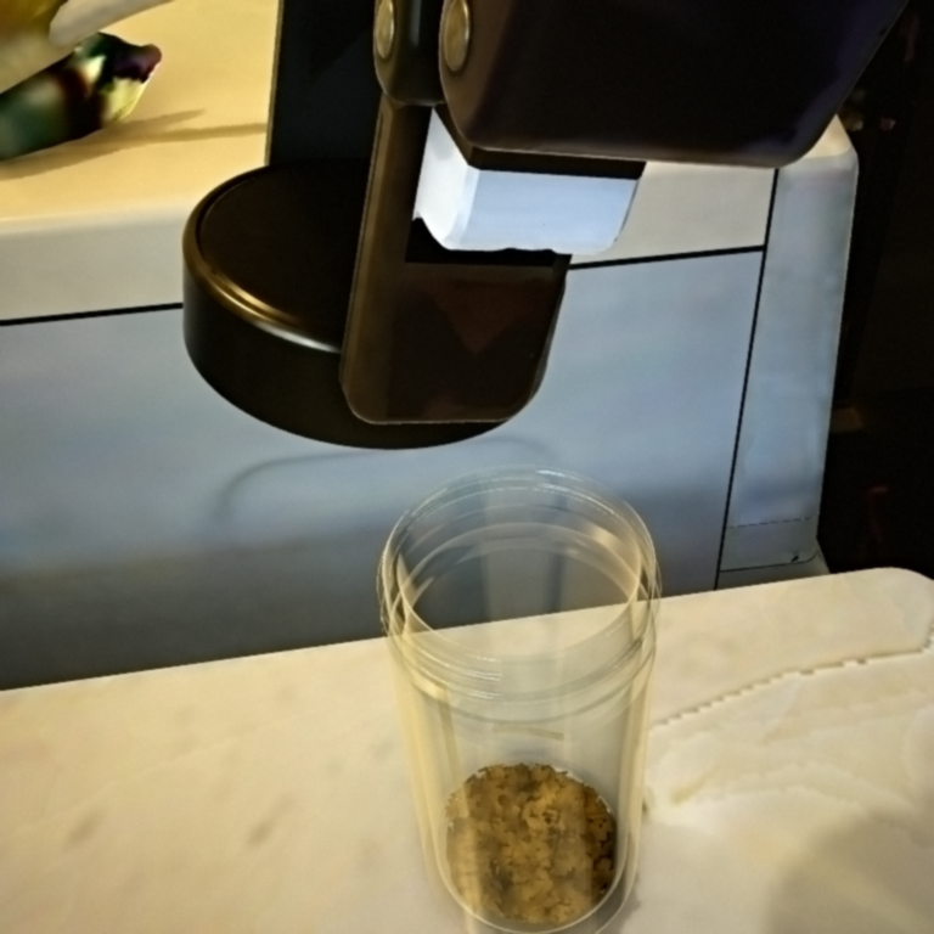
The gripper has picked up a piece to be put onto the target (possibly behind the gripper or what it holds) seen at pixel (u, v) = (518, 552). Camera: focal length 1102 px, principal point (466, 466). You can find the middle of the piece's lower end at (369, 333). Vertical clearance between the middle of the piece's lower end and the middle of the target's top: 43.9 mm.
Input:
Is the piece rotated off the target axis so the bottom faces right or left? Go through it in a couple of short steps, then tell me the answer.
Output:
Bottom at (369, 333)
10 mm back along its center line: (376, 270)
If it were straight, that would be at (360, 270)
The difference has a component of 15.2 px right
At about 7.6 px/mm, that's 15.2 / 7.6 = 2.0 mm
Its tail end leans asin(2.0 / 10) = 12° that way, so its bottom points left
Answer: left
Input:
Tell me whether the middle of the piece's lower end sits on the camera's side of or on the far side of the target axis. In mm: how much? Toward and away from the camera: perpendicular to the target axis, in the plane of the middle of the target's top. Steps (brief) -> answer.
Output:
Bottom at (369, 333), target at (518, 552)
Gap along the axis ≈ 43.9 mm
Pushed straight on, it lands at (398, 555)
Its miss has a component of 6.6 px away from the camera
Scale that way ≈ 4.41 px/mm
Offset = 6.6 / 4.41 = 1.5 mm
Answer: far side, 1.5 mm
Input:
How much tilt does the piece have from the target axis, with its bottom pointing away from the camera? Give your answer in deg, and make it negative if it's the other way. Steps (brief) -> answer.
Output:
Bottom at (369, 333)
10 mm back along its center line: (376, 270)
If it were straight, that would be at (360, 270)
The difference has a component of 0.7 px away from the camera
At about 3.99 px/mm, that's 0.7 / 3.99 = 0.2 mm
Its tail end leans asin(0.2 / 10) = 1° that way, so its bottom points towards the camera
Answer: -1
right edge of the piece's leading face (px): (547, 350)
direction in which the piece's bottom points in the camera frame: [-0.15, 0.76, 0.63]
